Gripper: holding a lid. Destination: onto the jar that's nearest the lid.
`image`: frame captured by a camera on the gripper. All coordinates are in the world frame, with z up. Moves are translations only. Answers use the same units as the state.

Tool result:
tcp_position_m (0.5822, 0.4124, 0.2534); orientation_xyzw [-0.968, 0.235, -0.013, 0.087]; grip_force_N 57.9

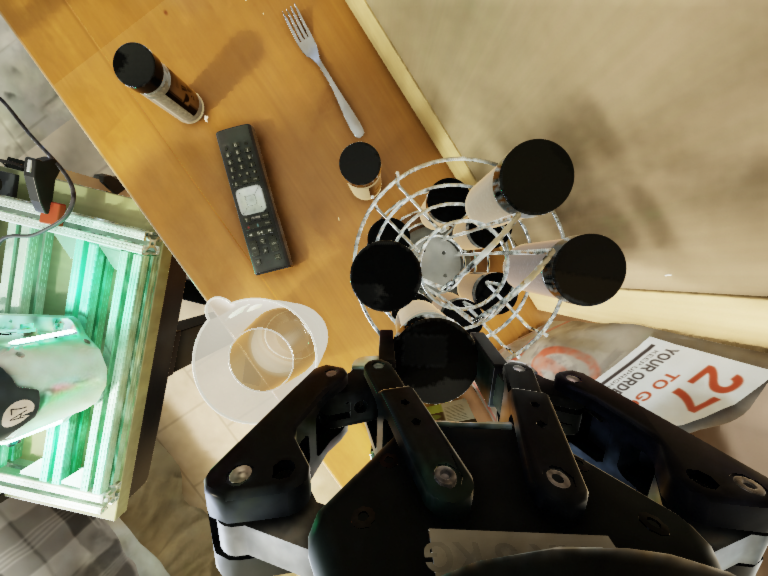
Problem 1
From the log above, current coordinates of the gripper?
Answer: (0.5822, 0.4124, 0.2534)
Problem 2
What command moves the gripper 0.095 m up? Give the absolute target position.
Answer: (0.5822, 0.4124, 0.3484)
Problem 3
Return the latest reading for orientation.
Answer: [-0.968, 0.235, -0.013, 0.087]
